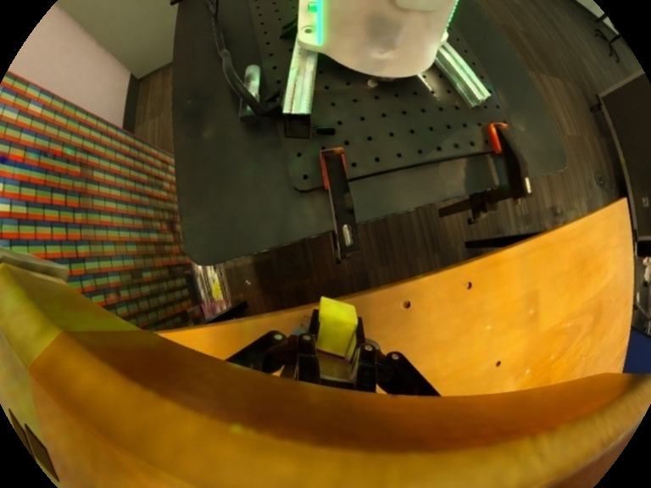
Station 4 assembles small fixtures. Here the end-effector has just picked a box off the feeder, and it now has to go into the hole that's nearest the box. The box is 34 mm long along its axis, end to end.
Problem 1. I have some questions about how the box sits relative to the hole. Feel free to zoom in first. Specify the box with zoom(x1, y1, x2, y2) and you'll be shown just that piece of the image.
zoom(260, 300, 360, 400)
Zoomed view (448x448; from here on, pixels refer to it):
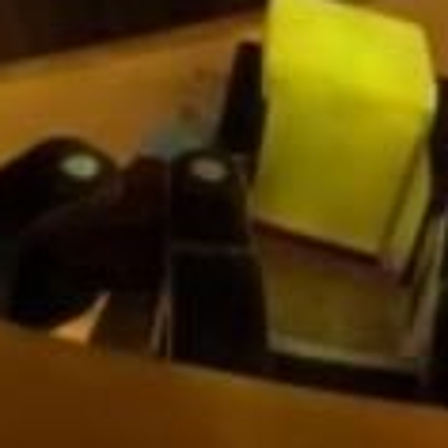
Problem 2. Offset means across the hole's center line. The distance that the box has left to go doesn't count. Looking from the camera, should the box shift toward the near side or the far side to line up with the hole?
Far side
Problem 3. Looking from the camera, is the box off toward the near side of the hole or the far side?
Near side
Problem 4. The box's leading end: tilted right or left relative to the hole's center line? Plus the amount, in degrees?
0 degrees
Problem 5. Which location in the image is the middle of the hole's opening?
(324, 201)
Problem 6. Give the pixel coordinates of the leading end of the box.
(309, 188)
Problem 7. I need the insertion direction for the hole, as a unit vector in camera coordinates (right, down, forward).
[-0.19, 0.93, 0.32]
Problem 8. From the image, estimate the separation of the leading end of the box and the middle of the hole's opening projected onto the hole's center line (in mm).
5
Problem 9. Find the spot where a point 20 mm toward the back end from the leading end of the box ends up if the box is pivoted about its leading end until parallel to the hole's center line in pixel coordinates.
(332, 108)
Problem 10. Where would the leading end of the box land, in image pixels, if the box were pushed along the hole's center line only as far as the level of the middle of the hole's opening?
(303, 208)
